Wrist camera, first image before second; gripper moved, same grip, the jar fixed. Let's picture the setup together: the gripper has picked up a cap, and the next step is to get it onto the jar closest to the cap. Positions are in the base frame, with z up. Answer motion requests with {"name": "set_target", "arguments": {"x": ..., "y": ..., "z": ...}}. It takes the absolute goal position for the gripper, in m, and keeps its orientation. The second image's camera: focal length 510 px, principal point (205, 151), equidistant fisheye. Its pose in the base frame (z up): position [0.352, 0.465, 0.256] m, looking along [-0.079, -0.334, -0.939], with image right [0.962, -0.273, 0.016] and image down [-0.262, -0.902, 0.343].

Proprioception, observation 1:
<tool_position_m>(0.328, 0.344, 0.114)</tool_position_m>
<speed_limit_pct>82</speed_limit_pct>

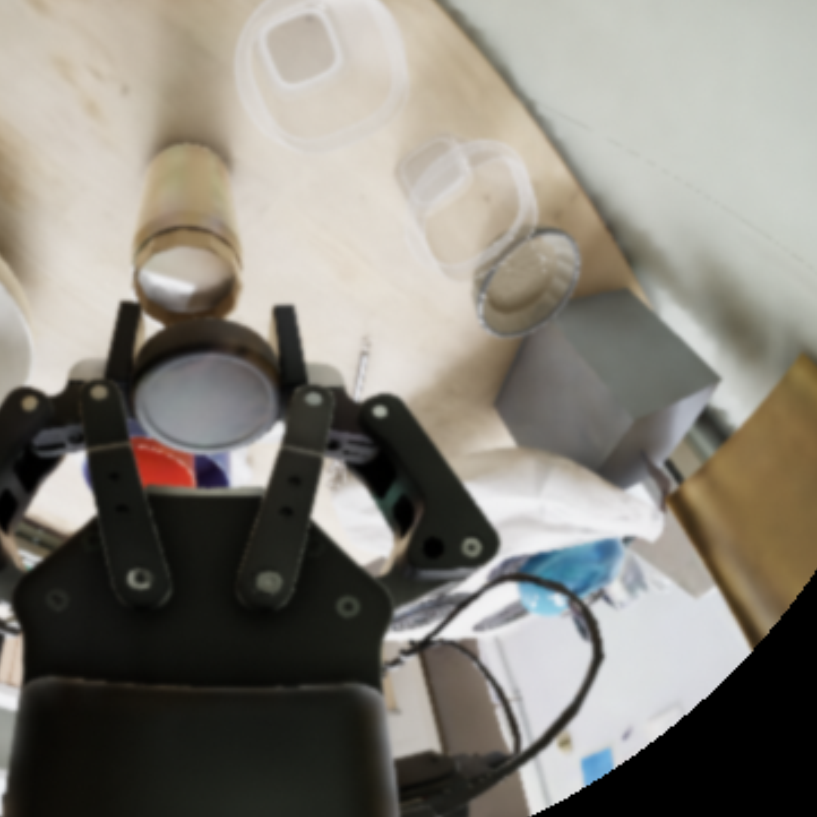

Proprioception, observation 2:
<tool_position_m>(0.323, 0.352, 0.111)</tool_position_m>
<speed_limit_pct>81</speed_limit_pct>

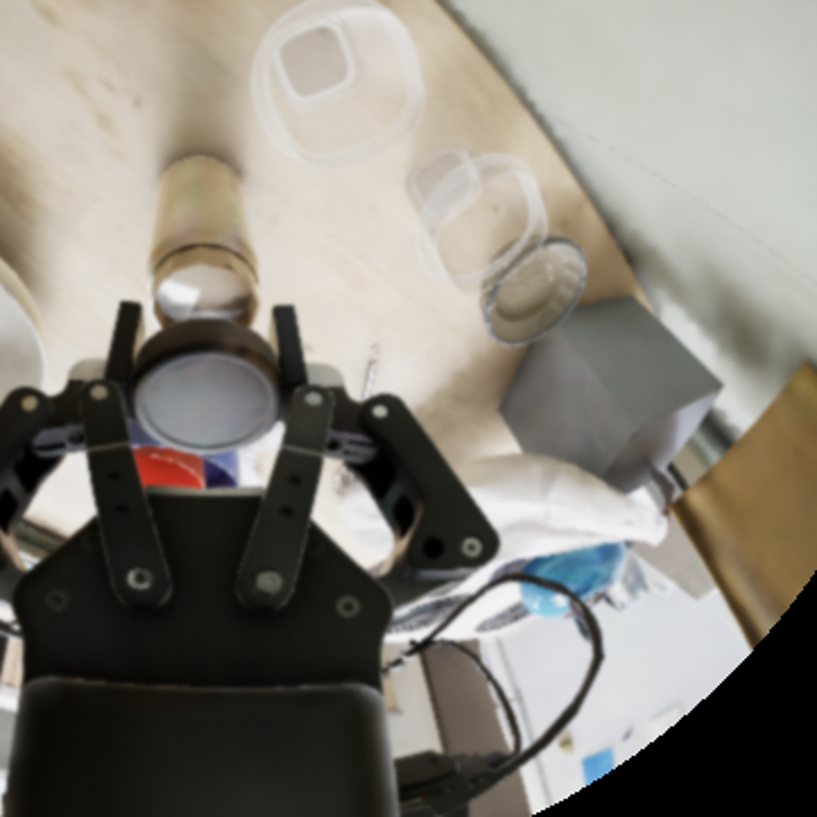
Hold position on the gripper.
{"name": "set_target", "arguments": {"x": 0.323, "y": 0.352, "z": 0.111}}

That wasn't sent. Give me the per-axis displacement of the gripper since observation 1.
(-0.005, 0.008, -0.003)

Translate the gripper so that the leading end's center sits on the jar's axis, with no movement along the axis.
{"name": "set_target", "arguments": {"x": 0.323, "y": 0.355, "z": 0.111}}
